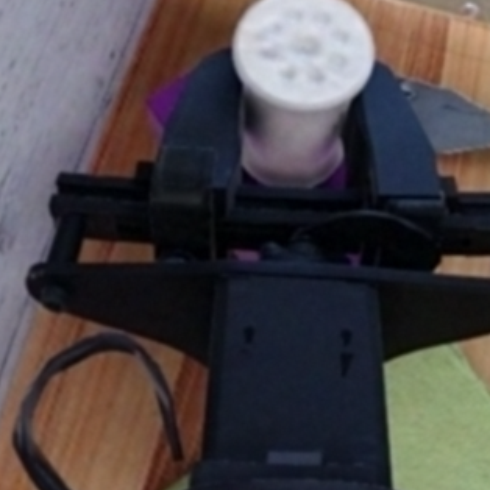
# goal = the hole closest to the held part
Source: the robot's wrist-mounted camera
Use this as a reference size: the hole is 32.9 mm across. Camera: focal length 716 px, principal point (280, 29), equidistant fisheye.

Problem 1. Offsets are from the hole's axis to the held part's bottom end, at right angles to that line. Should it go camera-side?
No.
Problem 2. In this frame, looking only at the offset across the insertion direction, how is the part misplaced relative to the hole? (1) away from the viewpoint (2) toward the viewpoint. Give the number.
2
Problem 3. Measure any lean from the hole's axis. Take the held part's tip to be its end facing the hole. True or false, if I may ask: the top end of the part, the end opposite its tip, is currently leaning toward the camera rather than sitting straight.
False
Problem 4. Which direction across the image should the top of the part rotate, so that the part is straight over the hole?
Right
